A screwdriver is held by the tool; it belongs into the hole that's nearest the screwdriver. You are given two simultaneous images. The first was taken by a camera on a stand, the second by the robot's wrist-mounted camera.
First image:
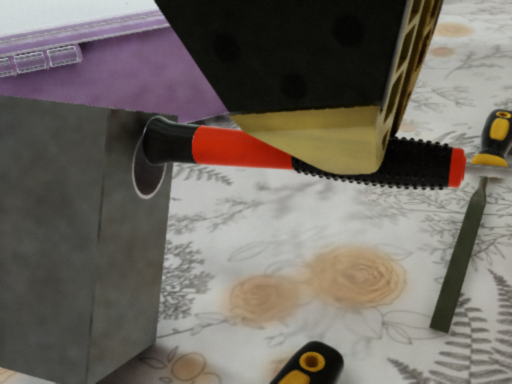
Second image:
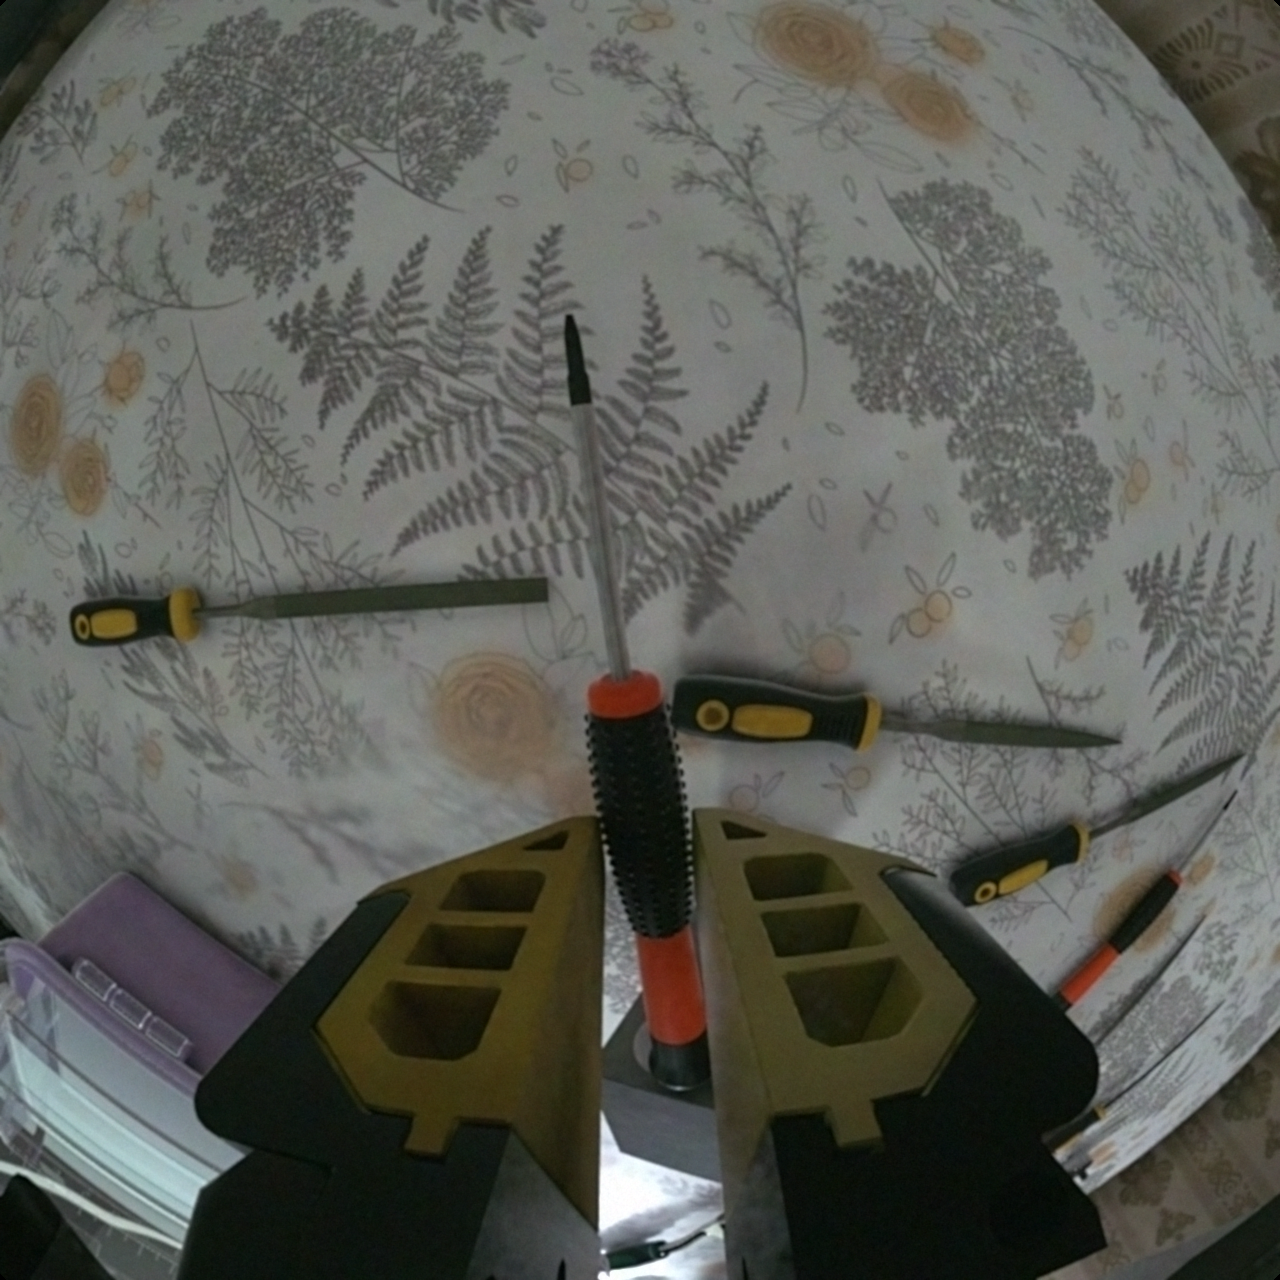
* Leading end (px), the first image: (153, 140)
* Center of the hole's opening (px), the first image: (150, 163)
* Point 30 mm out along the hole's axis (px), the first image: (236, 175)
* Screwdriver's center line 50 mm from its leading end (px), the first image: (302, 154)
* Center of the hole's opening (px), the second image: (683, 1040)
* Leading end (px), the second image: (684, 1063)
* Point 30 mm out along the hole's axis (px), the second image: (665, 956)
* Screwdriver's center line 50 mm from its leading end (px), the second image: (659, 913)
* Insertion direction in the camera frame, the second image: [0.17, 0.95, 0.25]
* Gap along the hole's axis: 2.1 mm
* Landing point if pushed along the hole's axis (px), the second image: (685, 1068)
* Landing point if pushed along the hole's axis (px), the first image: (147, 139)
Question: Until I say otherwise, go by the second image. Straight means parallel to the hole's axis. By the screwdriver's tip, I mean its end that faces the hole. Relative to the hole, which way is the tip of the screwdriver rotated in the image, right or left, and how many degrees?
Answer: Left, 2 degrees
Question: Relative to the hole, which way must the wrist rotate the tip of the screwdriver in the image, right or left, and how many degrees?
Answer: Right, 2 degrees
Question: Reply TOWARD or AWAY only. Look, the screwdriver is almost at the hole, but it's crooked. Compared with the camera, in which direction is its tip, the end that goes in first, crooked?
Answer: AWAY
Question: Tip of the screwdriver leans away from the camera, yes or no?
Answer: Yes
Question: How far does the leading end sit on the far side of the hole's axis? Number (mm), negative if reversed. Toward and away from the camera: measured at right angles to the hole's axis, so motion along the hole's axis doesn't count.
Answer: -8.4
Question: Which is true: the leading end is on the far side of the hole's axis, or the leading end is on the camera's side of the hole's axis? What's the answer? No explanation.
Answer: Camera's side
